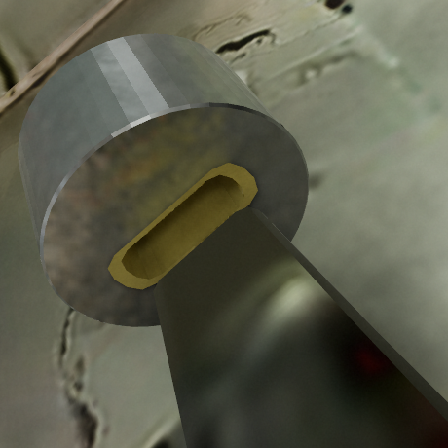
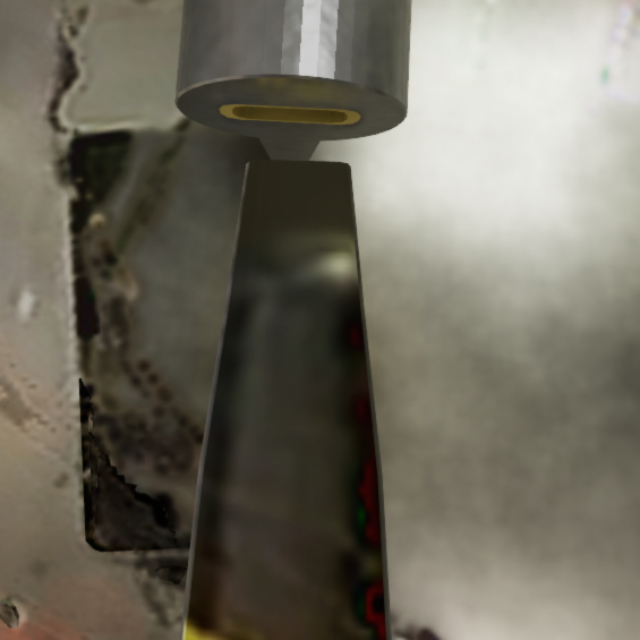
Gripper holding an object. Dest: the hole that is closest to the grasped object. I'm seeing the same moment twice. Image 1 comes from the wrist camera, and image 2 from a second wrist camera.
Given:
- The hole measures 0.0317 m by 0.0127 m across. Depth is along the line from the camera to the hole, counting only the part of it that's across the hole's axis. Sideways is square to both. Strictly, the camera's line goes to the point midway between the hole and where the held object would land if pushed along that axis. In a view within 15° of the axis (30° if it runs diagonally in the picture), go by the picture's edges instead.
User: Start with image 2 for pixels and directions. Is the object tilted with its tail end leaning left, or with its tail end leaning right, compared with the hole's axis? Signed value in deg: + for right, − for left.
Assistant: 2
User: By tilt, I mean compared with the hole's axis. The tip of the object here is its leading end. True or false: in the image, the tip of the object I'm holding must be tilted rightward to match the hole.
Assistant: True
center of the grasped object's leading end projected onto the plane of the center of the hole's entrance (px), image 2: (301, 112)
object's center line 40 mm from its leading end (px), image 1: (296, 420)
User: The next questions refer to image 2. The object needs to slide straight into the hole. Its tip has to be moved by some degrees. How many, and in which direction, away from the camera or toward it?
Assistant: 9 degrees, toward the camera.
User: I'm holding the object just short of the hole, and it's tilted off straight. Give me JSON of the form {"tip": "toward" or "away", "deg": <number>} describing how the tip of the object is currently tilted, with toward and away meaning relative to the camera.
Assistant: {"tip": "away", "deg": 9}
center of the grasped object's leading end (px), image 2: (298, 167)
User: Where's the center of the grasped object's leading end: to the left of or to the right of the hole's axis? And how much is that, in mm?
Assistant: right, 3.2 mm
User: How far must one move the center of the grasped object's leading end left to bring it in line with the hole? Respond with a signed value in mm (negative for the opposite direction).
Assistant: 3.2
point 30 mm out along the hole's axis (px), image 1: (237, 331)
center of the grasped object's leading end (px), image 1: (212, 260)
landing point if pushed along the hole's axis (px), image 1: (186, 214)
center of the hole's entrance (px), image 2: (289, 114)
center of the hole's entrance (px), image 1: (183, 229)
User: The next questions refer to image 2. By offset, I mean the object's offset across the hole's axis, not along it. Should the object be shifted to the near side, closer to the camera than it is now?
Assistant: No
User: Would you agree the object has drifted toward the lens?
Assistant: Yes
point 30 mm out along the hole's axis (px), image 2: (282, 223)
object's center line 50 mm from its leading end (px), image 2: (293, 359)
